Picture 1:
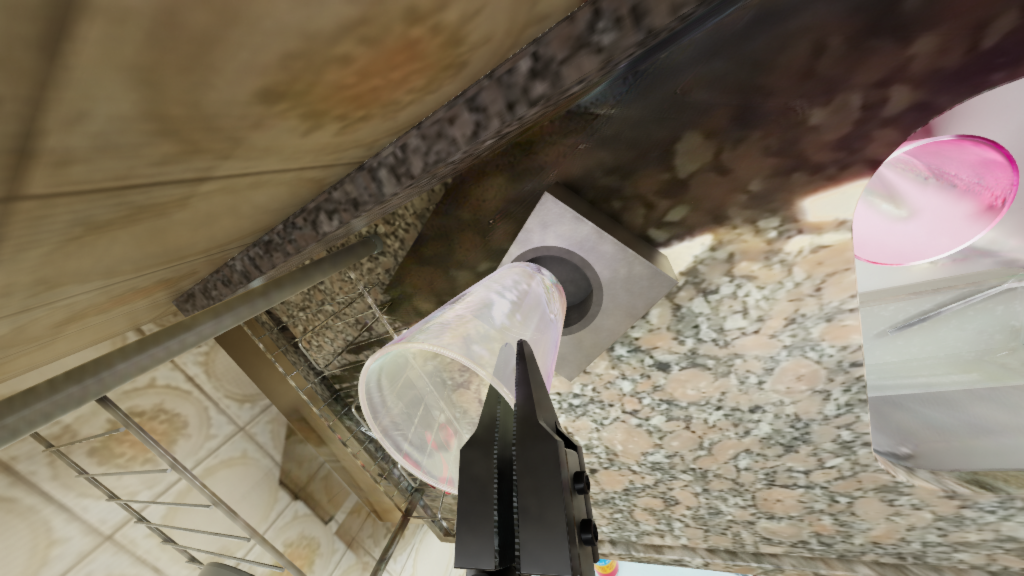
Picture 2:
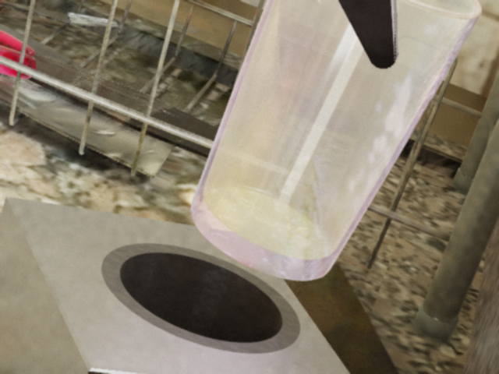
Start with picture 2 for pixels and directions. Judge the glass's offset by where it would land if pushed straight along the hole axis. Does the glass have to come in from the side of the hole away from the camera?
Yes
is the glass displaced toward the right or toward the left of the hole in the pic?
toward the right
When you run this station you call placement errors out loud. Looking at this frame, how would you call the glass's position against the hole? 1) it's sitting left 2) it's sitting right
2
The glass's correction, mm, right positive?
-12.2 mm
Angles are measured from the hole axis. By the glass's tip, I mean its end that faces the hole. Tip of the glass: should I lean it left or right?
Right.
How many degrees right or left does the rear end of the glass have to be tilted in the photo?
4° left.
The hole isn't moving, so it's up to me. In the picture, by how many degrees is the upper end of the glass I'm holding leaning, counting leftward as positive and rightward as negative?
-4°
